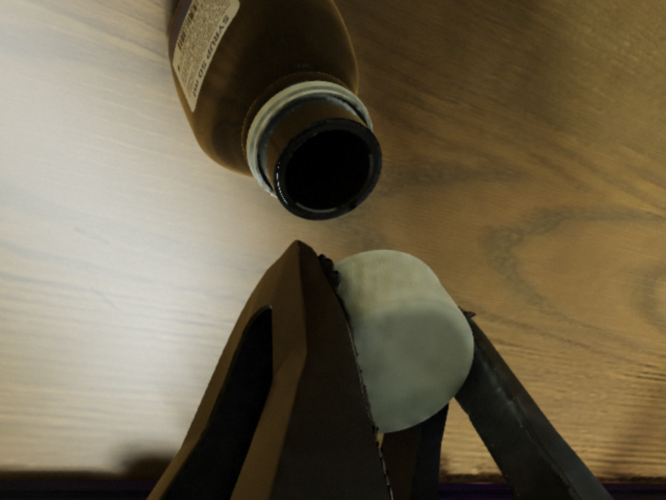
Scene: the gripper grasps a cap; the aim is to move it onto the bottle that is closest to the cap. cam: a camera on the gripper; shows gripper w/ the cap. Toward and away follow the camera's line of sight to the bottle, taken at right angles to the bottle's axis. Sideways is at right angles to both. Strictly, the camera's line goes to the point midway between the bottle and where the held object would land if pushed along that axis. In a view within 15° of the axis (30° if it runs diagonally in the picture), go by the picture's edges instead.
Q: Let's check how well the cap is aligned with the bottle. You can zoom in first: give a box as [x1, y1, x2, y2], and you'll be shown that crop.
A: [60, 90, 470, 500]
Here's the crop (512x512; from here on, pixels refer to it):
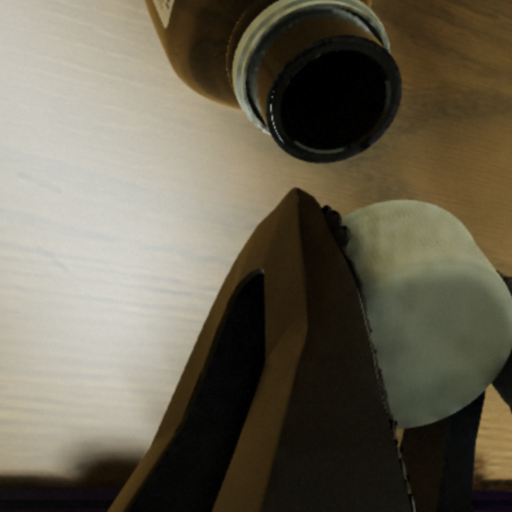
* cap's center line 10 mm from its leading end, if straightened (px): (410, 331)
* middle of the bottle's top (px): (336, 103)
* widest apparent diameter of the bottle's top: 144 px
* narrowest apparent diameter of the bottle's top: 119 px
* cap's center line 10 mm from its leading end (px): (407, 326)

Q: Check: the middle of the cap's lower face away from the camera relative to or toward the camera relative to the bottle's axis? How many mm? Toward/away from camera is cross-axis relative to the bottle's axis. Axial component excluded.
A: 11.6 mm away

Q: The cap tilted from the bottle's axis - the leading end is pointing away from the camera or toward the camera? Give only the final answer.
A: away

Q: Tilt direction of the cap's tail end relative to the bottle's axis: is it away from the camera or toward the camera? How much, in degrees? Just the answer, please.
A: 8° toward
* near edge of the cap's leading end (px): (340, 216)
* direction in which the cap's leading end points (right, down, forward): [-0.27, -0.47, 0.84]
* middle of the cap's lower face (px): (385, 286)
